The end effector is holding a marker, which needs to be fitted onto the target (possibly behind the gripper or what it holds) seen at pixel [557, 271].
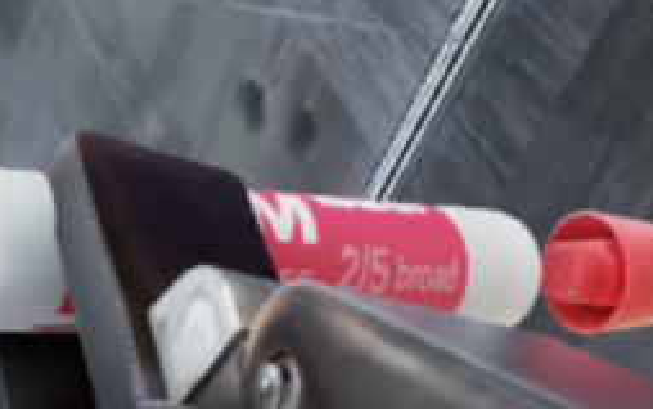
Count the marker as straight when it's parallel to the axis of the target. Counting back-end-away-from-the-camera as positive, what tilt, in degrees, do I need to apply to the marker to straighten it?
11 degrees
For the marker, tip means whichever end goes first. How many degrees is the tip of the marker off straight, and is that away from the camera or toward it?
11°, away from the camera
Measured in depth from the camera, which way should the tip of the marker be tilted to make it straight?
Toward the camera
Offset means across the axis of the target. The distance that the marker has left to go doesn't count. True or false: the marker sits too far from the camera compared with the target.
True
